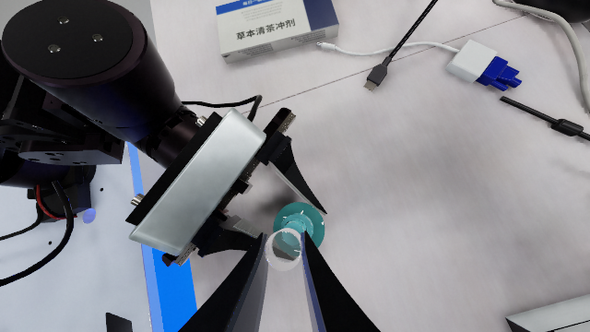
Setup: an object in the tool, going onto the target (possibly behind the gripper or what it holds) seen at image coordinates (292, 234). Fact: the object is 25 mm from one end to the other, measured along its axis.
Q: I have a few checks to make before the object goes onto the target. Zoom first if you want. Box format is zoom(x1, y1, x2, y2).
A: zoom(260, 190, 360, 290)
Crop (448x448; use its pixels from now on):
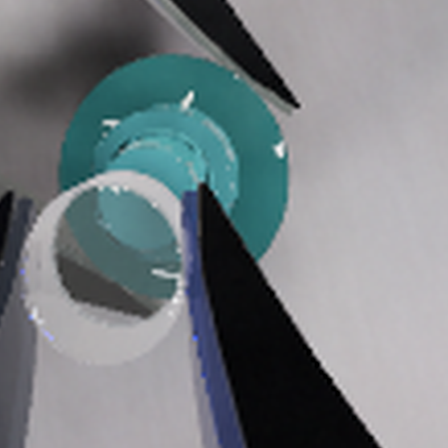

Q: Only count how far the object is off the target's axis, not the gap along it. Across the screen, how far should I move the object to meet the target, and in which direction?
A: 3.2 mm to the right

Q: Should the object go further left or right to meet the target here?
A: right

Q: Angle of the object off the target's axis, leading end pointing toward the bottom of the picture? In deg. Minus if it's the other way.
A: 3

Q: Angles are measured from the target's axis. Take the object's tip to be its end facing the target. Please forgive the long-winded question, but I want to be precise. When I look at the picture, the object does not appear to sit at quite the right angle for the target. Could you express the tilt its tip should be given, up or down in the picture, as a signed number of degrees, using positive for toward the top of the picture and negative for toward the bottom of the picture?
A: +3°

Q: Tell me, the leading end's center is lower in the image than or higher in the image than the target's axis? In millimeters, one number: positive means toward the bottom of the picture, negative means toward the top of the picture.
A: 6.4

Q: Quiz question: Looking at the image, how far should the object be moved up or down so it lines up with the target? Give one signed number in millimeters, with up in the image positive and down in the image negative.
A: +6.4 mm

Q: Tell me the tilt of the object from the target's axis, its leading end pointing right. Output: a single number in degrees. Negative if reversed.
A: -3

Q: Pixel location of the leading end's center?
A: (121, 247)

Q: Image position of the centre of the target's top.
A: (146, 198)

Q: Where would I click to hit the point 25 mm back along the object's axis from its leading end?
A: (103, 271)

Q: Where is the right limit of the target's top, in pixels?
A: (196, 199)

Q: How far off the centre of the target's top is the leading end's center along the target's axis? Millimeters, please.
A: Can't tell exactly from nearly end-on: probably 0 to 7 mm. A look from the side would settle it.

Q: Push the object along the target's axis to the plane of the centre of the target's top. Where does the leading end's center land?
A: (123, 245)
